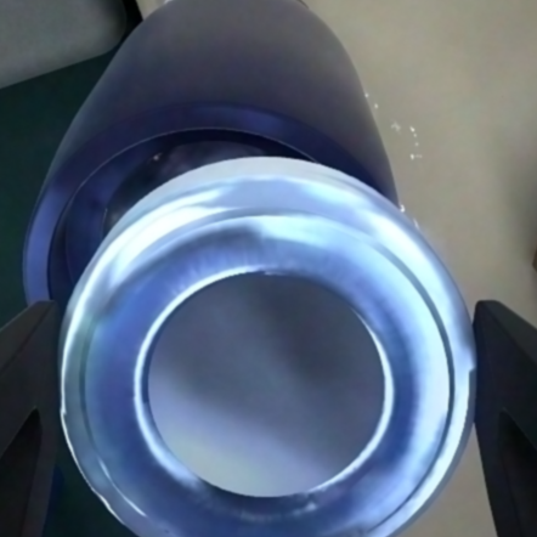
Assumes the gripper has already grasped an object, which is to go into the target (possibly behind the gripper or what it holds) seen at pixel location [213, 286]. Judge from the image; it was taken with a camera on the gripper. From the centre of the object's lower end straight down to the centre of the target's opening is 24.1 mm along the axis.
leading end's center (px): x=264, y=344
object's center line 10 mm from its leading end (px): x=265, y=373
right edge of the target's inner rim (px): x=381, y=296
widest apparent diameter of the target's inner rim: 333 px
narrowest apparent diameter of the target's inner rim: 293 px
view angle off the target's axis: 30°
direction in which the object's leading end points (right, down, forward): [0.02, -0.14, 0.99]
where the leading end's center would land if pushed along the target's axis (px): x=263, y=270

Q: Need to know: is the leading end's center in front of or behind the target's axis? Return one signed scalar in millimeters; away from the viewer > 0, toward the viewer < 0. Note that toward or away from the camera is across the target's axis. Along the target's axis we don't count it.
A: -4.0

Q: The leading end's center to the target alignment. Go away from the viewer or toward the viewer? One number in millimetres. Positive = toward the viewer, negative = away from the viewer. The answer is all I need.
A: -4.0

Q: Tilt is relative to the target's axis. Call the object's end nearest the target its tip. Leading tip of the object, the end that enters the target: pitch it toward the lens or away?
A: Toward the lens
